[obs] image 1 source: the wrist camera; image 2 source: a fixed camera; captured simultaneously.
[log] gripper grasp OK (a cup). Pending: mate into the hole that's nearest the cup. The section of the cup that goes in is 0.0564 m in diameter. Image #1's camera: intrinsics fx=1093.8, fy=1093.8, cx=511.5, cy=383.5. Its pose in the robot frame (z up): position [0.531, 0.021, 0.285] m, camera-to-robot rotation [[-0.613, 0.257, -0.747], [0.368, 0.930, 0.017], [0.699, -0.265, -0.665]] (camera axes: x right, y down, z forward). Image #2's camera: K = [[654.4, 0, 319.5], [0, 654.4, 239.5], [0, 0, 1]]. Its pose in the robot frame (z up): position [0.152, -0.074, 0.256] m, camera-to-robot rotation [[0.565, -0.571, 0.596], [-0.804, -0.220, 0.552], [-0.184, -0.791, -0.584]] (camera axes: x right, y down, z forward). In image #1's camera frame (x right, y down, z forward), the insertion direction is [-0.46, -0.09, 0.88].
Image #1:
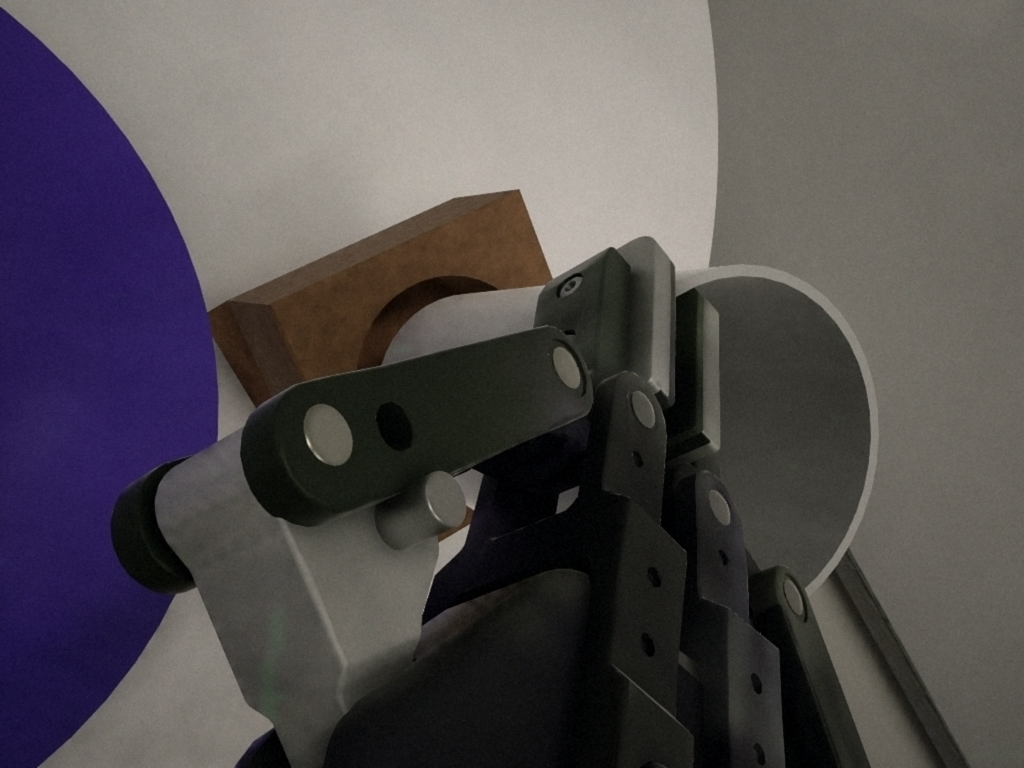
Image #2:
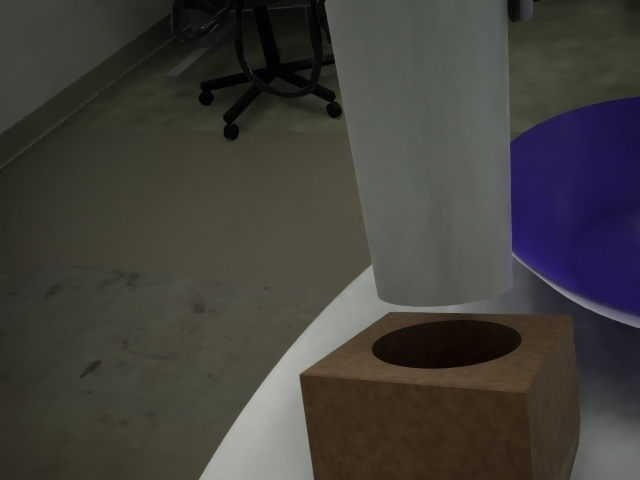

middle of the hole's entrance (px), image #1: (452, 377)
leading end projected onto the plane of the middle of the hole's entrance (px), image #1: (438, 384)
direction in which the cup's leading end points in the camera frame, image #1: [-0.46, -0.09, 0.89]
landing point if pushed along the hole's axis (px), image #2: (449, 338)
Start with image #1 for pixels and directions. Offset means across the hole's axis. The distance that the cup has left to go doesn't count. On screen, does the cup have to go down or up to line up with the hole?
Up
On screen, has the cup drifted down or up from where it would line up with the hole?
Down
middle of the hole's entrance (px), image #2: (445, 341)
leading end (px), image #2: (443, 288)
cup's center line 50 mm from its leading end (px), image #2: (430, 160)
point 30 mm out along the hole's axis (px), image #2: (436, 266)
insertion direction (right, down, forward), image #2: [0.13, 0.98, 0.14]
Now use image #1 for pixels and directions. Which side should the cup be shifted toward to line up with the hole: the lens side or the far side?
the far side
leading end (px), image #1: (469, 391)
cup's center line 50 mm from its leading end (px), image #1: (562, 413)
